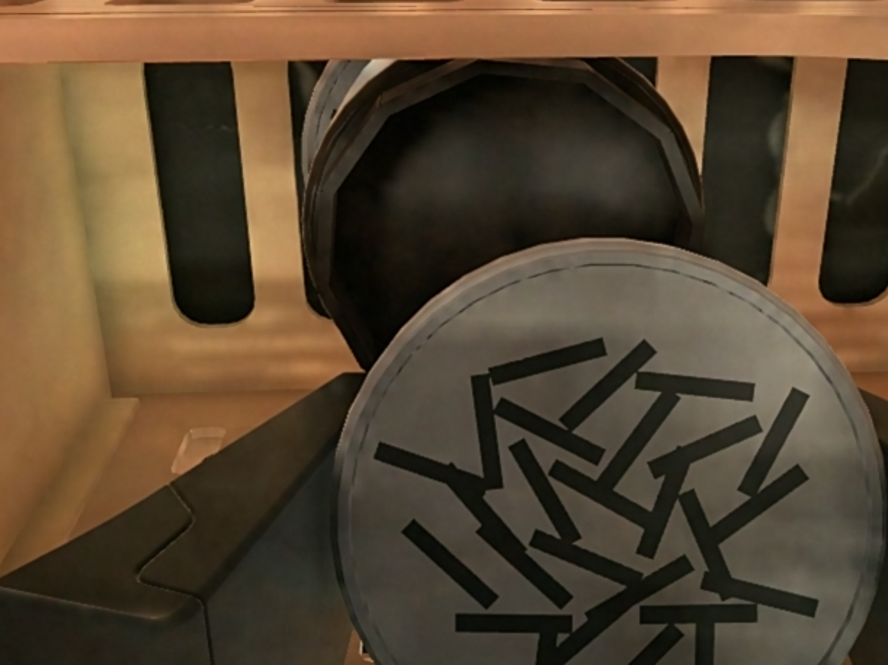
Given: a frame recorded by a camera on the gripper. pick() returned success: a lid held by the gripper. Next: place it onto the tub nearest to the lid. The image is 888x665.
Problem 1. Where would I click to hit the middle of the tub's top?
(510, 255)
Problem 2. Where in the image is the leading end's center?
(598, 492)
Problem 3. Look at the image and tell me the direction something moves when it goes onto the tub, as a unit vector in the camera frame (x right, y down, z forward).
[-0.05, -0.36, 0.93]
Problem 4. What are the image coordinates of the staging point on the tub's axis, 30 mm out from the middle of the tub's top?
(543, 397)
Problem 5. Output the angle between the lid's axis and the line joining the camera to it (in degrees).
18.2
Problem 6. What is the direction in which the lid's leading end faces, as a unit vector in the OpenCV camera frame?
[0.01, -0.05, 1.00]
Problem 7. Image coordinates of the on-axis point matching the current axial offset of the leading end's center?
(530, 341)
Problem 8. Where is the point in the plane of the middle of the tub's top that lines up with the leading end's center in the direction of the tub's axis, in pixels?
(567, 384)
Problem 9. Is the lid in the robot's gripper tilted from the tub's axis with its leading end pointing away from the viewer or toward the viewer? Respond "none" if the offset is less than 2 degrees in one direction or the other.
away
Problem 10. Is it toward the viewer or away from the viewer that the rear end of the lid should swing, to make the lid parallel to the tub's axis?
away
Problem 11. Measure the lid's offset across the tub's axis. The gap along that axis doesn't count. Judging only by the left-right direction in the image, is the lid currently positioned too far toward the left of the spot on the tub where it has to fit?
No
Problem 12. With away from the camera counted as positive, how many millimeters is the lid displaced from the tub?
17 mm
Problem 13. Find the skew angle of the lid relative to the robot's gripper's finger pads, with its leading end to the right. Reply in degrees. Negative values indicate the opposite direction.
-0.1
